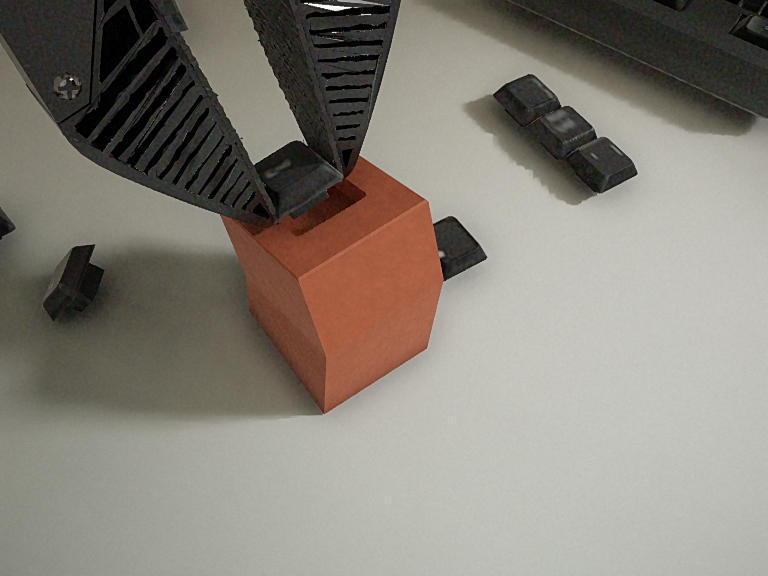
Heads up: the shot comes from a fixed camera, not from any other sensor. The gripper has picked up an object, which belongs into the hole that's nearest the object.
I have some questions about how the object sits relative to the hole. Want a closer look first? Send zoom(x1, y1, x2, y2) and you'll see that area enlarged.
zoom(230, 100, 430, 300)
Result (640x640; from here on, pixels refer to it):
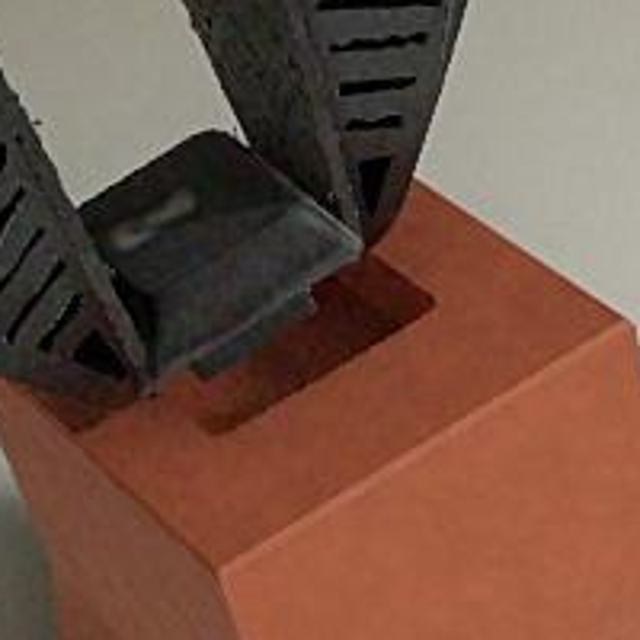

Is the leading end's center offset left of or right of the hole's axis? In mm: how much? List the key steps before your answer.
Leading end at [228, 315], hole at [258, 314]
Gap along the axis ≈ 1.4 mm
Pushed straight in, it lands at [233, 331]
Its miss has a component of 29.0 px left
Scale that way ≈ 13.64 px/mm
Offset = 29.0 / 13.64 = 2.1 mm
=> Left, 2.1 mm

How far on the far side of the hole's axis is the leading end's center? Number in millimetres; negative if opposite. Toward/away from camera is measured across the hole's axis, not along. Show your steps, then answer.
Leading end at [228, 315], hole at [258, 314]
Gap along the axis ≈ 1.4 mm
Pushed straight in, it lands at [233, 331]
Its miss has a component of 8.3 px closer to the camera
Scale that way ≈ 7.93 px/mm
Offset = 8.3 / 7.93 = 1.0 mm
=> -1.0

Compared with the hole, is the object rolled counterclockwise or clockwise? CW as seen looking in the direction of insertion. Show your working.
Across its leading end, its midline runs from [171, 352] to [284, 279]
Matched to the hole, that would run from [173, 354] to [283, 278]
So it's rolled about 3° clockwise
=> Clockwise

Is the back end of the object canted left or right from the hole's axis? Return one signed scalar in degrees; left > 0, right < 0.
5

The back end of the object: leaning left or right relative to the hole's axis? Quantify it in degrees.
Left, 5 degrees

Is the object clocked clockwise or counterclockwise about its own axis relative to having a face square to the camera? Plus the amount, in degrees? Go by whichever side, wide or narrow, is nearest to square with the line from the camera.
Counterclockwise, 14 degrees

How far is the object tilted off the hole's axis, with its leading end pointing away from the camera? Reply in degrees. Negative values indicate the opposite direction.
3

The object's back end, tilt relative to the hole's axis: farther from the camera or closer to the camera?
Closer
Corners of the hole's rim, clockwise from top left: [80, 324], [298, 200], [444, 304], [214, 441]
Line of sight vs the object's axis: 53 degrees
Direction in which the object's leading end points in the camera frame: [0.26, 0.65, 0.71]
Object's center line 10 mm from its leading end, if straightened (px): [191, 204]
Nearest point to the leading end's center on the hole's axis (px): [254, 299]
